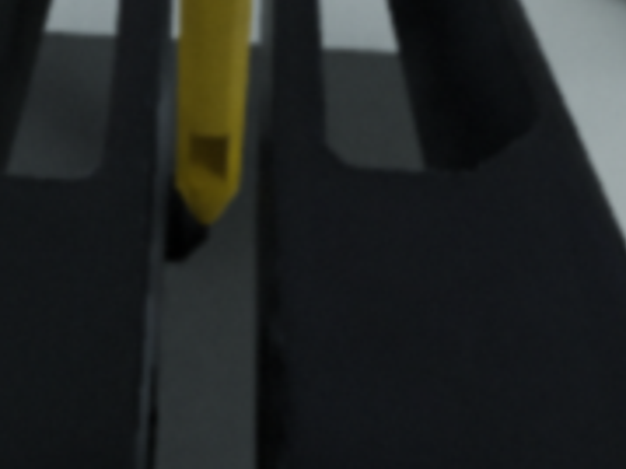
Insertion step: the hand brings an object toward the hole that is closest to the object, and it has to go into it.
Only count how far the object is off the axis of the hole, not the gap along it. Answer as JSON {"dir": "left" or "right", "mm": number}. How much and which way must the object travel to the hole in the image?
{"dir": "left", "mm": 5}

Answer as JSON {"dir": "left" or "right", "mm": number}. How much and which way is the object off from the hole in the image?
{"dir": "right", "mm": 5}

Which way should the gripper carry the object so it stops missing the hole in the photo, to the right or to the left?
It should carry it to the left.
